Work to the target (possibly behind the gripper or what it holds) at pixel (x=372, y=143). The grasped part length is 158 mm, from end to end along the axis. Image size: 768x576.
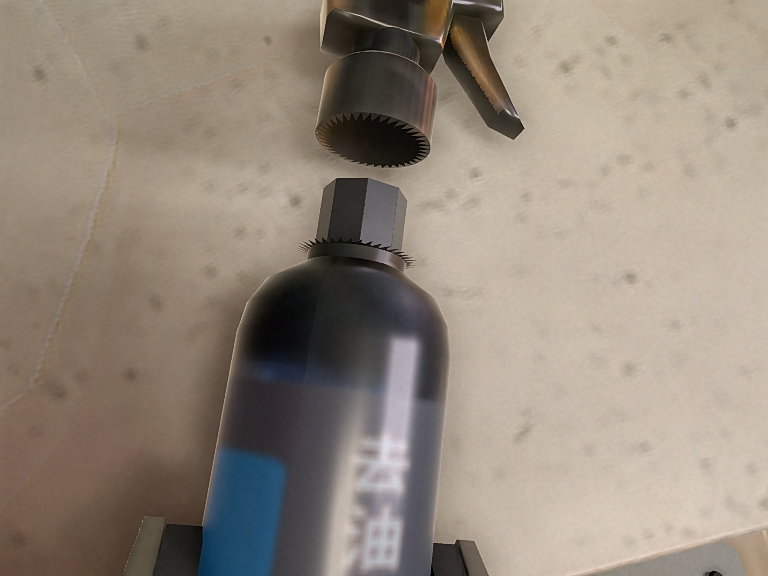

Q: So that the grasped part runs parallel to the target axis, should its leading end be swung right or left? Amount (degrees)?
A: 1 deg right
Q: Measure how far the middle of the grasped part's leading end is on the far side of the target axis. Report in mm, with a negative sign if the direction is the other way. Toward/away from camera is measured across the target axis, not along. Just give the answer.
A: -1.5
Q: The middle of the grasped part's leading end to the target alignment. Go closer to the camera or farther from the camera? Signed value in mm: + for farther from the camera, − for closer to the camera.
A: +1.5
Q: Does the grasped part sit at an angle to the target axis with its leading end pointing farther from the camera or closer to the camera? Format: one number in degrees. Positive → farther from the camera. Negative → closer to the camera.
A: 0
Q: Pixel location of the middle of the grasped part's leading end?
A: (365, 194)
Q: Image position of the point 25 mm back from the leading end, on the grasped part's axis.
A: (352, 292)
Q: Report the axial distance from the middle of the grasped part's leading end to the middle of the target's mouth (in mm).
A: 14.5
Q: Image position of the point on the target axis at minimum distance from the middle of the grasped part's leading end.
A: (364, 196)
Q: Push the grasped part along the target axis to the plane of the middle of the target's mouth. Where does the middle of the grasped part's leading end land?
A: (373, 140)
